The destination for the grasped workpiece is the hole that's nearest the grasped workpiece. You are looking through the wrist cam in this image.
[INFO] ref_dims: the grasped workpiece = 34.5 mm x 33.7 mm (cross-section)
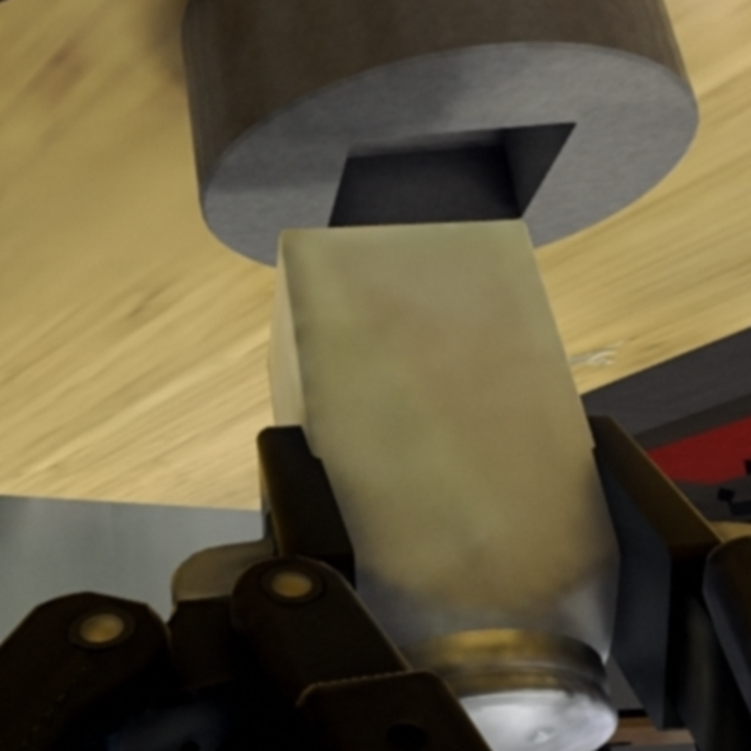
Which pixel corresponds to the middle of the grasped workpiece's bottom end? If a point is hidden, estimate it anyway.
(387, 295)

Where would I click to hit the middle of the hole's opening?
(442, 182)

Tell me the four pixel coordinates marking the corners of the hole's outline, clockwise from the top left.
(351, 139), (578, 121), (520, 218), (325, 235)

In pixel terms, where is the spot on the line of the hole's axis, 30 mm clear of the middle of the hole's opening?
(478, 350)

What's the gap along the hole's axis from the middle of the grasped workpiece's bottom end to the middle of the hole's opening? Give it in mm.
25 mm

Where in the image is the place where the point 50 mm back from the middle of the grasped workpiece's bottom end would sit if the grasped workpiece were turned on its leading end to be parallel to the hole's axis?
(450, 643)

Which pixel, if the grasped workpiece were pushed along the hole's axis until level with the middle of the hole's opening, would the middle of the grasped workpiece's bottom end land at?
(360, 149)

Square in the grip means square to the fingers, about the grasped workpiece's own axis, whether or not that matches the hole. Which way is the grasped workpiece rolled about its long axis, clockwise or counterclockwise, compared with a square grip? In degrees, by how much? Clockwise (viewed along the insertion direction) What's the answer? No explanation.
clockwise, 2°

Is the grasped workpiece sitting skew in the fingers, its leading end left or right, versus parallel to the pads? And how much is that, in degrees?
left, 1°

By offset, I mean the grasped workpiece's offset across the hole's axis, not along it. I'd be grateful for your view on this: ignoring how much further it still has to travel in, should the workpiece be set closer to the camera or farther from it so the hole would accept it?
farther

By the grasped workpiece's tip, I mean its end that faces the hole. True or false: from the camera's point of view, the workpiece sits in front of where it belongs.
True

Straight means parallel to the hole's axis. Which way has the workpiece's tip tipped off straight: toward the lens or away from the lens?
Away from the lens, by 15°.

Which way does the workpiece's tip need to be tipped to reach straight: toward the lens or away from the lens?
Toward the lens, by 15°.

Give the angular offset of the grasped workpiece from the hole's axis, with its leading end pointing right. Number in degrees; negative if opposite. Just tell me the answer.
-2

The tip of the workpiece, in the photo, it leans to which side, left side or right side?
left
